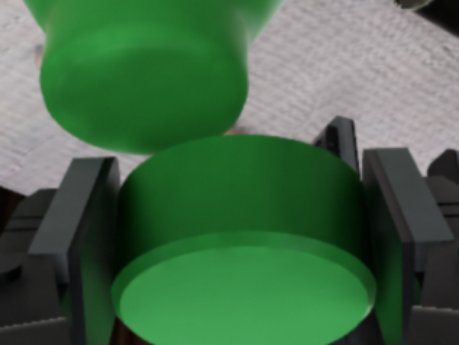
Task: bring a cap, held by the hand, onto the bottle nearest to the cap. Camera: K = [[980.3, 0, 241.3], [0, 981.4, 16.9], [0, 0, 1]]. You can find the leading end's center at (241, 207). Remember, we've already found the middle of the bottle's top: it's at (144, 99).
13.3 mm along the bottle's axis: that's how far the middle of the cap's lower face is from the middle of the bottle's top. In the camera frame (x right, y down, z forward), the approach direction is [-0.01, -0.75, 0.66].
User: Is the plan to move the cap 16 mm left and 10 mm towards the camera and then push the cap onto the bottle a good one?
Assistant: Yes. It's already straight, so go ahead.
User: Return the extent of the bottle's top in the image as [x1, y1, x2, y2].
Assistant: [40, 33, 246, 156]
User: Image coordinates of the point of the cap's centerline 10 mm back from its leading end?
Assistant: (243, 263)
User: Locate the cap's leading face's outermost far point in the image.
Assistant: (236, 267)
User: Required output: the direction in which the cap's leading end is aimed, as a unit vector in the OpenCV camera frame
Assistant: [-0.02, -0.74, 0.68]
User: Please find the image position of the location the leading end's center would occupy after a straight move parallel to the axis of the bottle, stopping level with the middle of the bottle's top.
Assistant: (240, 138)
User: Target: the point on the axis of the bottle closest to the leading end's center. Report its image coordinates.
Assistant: (139, 170)
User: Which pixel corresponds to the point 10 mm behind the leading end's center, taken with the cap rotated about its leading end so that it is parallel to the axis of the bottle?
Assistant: (242, 263)
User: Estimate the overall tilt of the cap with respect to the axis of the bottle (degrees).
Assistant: 1
